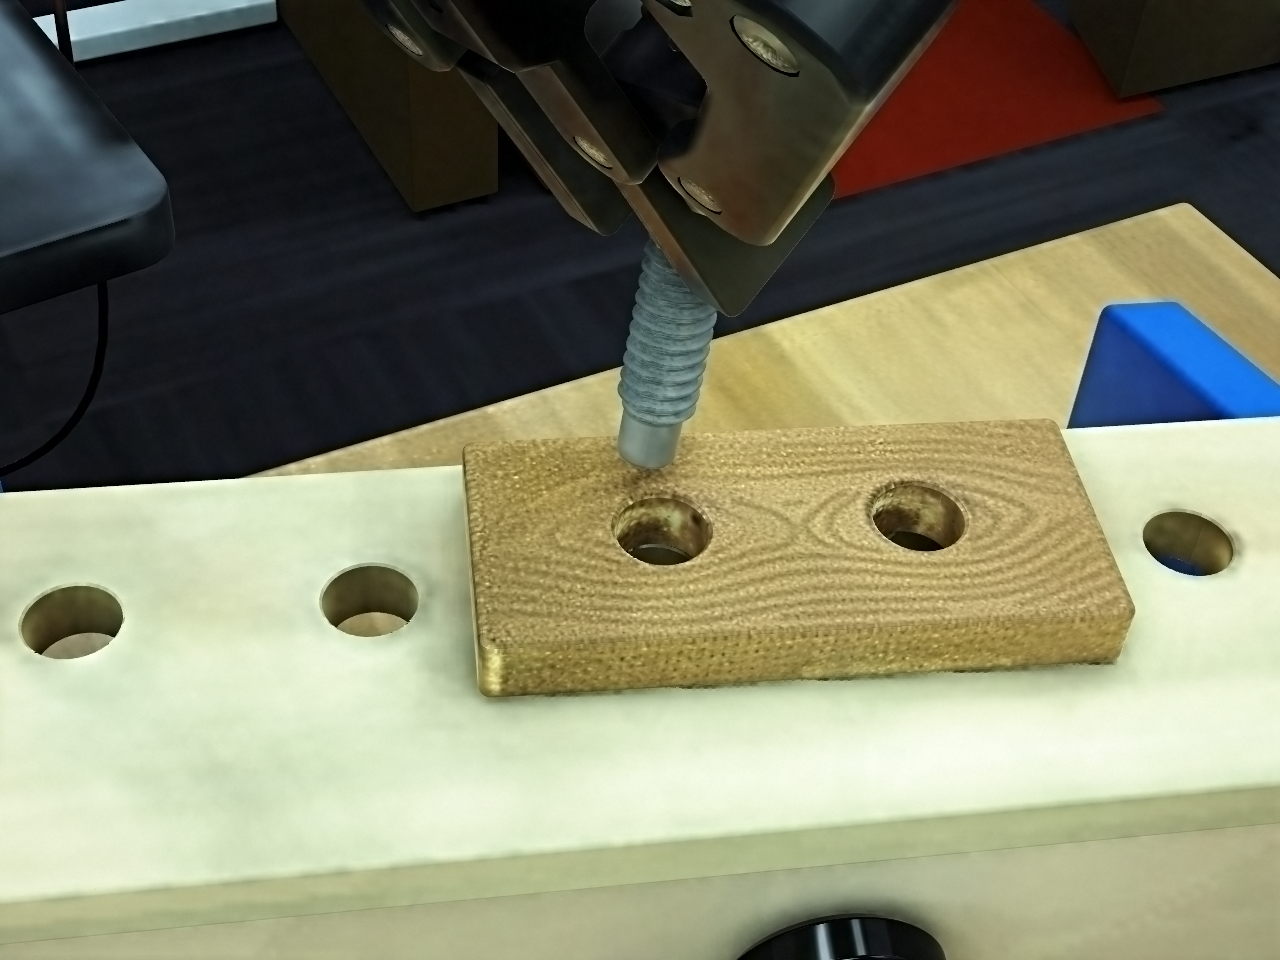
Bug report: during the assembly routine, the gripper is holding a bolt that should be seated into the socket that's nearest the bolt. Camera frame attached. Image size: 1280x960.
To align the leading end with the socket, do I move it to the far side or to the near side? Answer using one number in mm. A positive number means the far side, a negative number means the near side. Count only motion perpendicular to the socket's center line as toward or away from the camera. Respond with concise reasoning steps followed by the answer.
Leading end at [645, 453], socket at [662, 528]
Gap along the axis ≈ 4.7 mm
Pushed straight in, it lands at [643, 477]
Its miss has a component of 48.8 px to the far side
Scale that way ≈ 4.99 px/mm
Offset = 48.8 / 4.99 = 9.8 mm
Answer: -9.8
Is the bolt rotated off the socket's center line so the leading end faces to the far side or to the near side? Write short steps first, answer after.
If it were straight, the bolt would be seen about 47° from end-on
It's seen about 56° from end-on
Its back end leans 56 - 47 = 9° to the far side, so its leading end points to the near side
Answer: near side
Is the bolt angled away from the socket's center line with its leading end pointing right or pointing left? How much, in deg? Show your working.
Leading end at [645, 453]
20 mm back along its center line: [670, 331]
If it were straight, that would be at [654, 343]
The difference has a component of 15.2 px right
At about 7.49 px/mm, that's 15.2 / 7.49 = 2.0 mm
Its back end leans asin(2.0 / 20) = 6° that way, so its leading end points left
Answer: left, 6 degrees
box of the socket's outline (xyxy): [614, 495, 709, 562]
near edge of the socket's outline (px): [659, 562]
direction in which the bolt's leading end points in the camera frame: [-0.17, 0.81, 0.57]
